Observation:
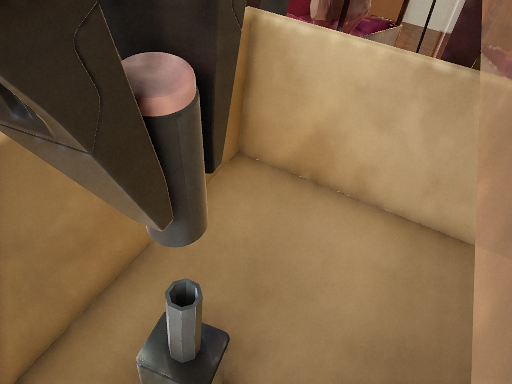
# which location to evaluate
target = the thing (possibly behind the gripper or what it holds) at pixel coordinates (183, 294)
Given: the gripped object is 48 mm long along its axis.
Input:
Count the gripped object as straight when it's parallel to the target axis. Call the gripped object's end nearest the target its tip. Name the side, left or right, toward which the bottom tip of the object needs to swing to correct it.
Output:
left

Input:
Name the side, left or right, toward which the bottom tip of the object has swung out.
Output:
right

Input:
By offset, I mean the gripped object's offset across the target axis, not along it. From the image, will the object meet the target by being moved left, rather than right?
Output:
No

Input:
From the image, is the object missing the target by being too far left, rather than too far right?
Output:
Yes

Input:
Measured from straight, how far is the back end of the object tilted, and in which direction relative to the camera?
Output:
8.1°, toward the camera

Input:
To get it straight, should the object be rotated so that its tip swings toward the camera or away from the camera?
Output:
Toward the camera

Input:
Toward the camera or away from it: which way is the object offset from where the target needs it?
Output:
Away
